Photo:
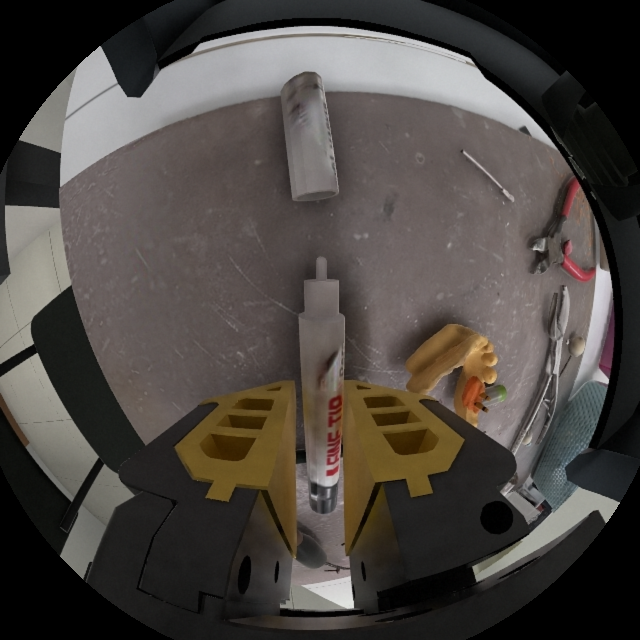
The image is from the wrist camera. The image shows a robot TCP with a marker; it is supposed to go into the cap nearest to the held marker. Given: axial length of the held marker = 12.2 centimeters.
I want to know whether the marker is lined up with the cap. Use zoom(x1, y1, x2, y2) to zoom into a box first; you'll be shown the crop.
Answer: zoom(210, 160, 440, 390)
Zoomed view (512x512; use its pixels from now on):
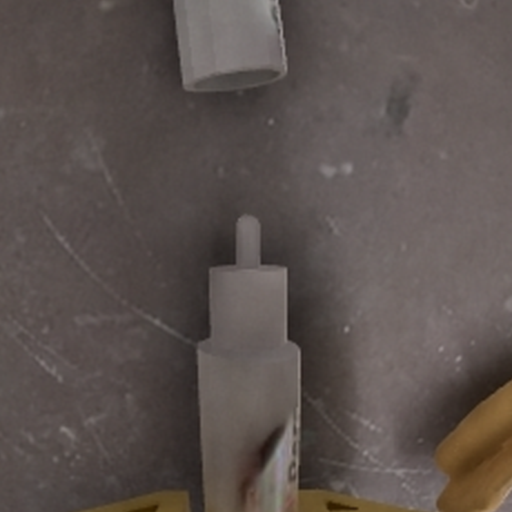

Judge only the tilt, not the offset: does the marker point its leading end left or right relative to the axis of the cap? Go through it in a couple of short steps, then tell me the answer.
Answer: Leading end at (247,214)
30 mm back along its center line: (249,417)
If it were straight, that would be at (267,411)
The difference has a component of 18.5 px left
At about 6.54 px/mm, that's 18.5 / 6.54 = 2.8 mm
Its tail end leans asin(2.8 / 30) = 5° that way, so its leading end points right
So: Right

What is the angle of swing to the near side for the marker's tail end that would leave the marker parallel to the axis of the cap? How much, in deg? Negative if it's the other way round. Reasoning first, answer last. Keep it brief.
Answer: Leading end at (247,214)
30 mm back along its center line: (249,417)
If it were straight, that would be at (267,411)
The difference has a component of 5.8 px to the near side
At about 2.73 px/mm, that's 5.8 / 2.73 = 2.1 mm
Its tail end leans asin(2.1 / 30) = 4° that way, so its leading end points to the far side
So: -4

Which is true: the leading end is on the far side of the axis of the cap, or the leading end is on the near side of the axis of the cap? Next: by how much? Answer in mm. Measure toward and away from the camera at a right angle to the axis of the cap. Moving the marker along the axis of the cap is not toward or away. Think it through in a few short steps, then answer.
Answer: Leading end at (247,214), cap at (235,79)
Gap along the axis ≈ 19.8 mm
Pushed straight in, it lands at (232,76)
Its miss has a component of 3.8 px to the near side
Scale that way ≈ 1.32 px/mm
Offset = 3.8 / 1.32 = 2.9 mm
So: Near side, 2.9 mm
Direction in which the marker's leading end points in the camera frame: [-0.01, -0.97, -0.25]
